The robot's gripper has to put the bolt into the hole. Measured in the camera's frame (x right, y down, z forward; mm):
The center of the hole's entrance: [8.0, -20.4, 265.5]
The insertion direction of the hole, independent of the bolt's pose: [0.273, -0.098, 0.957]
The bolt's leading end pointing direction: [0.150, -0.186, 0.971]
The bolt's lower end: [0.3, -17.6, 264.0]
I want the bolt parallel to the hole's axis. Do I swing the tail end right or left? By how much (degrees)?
Left, 7°

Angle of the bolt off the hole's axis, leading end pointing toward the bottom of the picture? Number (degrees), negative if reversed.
-5

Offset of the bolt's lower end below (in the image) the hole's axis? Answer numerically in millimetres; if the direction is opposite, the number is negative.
+2.6

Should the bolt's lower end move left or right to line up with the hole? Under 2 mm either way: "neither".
Right
